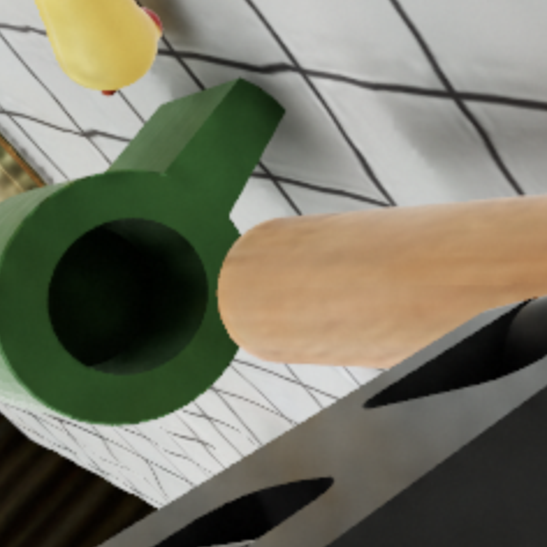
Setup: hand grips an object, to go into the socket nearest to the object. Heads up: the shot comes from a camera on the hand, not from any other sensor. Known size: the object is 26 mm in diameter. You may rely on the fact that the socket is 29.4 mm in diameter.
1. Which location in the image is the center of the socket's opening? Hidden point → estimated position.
(130, 295)
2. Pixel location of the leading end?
(282, 289)
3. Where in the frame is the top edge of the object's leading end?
(285, 217)
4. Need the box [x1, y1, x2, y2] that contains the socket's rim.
[48, 218, 207, 374]
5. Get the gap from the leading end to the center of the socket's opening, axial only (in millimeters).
31.1 mm
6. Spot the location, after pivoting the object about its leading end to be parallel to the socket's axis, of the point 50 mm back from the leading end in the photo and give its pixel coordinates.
(410, 287)
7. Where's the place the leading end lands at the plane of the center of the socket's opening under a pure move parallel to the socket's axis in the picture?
(221, 290)
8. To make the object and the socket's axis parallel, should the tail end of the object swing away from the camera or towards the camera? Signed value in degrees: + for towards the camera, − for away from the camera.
7
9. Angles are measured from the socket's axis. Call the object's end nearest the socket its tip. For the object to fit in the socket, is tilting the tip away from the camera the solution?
Yes
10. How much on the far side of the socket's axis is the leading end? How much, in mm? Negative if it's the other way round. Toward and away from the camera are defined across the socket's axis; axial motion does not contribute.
17.4
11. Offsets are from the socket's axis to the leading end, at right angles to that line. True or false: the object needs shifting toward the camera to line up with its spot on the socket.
True
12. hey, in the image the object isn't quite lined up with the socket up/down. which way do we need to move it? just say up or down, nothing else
down
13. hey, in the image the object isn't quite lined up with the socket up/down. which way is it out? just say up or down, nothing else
up
